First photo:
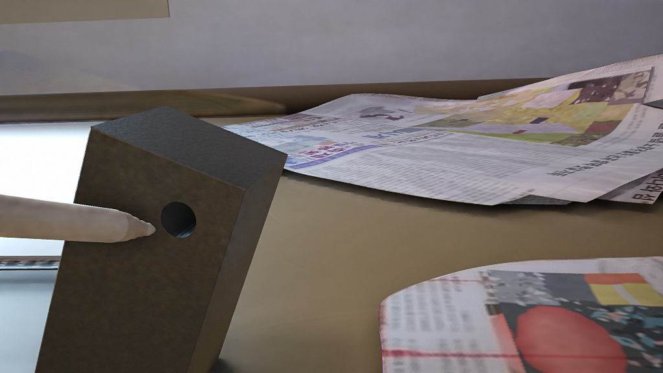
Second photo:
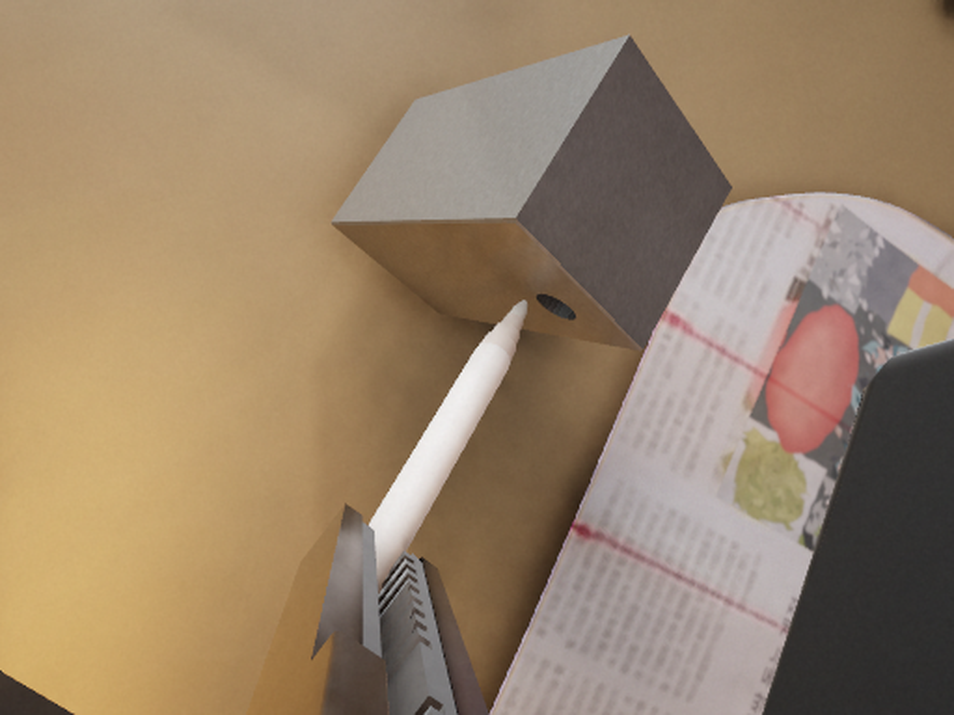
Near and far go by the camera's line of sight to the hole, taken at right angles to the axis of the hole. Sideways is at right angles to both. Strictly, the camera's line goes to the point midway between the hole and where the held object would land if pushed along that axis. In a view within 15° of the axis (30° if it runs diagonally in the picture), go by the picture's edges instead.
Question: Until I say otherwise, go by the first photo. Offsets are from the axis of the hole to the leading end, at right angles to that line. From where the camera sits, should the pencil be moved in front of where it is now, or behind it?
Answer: in front
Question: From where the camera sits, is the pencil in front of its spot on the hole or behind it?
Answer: behind
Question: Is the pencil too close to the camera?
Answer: No.
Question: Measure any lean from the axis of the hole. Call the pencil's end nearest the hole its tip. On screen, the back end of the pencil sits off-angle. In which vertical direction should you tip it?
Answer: Down
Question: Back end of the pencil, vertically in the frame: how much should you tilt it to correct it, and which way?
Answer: 20.7°, down
